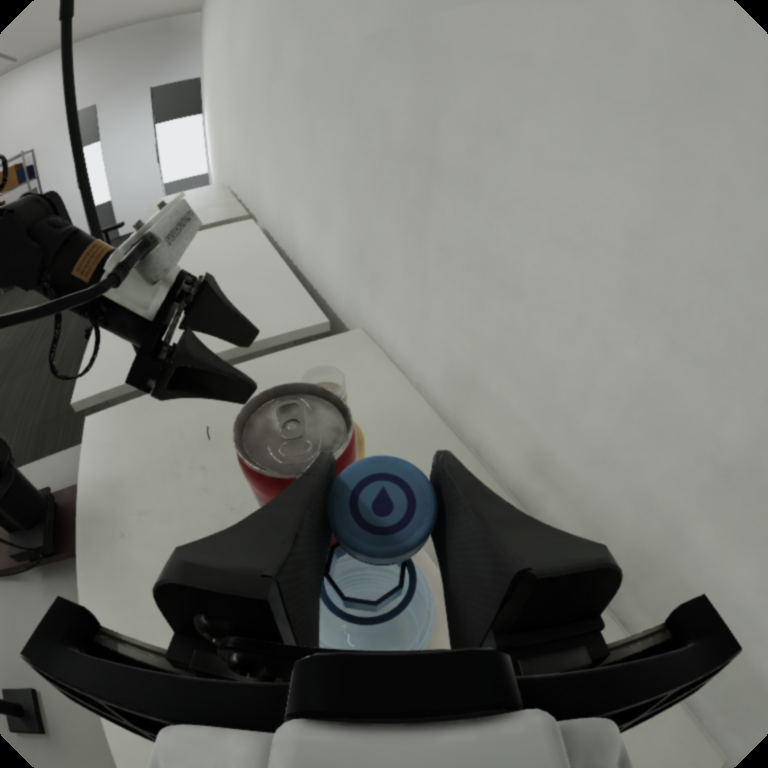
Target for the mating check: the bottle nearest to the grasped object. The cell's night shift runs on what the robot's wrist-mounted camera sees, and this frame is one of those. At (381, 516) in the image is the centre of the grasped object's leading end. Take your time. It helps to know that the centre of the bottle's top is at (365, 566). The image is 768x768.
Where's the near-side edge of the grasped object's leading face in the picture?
(381, 566)

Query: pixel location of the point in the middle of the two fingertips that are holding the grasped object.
(381, 482)

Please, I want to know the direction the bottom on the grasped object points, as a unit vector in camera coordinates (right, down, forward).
[-0.03, 0.60, 0.80]

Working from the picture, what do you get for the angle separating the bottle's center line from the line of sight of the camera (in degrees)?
18.8 degrees

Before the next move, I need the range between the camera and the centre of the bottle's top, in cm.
11.2 cm

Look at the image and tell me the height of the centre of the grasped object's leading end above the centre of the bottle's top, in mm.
6 mm

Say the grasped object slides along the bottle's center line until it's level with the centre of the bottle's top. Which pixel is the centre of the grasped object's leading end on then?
(381, 525)

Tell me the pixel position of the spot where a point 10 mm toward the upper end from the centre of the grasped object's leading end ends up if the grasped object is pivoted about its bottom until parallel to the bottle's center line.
(382, 500)

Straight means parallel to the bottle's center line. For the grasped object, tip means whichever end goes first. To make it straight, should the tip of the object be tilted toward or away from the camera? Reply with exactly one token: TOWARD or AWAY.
TOWARD

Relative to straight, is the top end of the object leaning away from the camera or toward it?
It leans 11.0 degrees toward the camera.

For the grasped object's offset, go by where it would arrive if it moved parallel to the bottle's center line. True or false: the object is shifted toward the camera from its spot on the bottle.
False
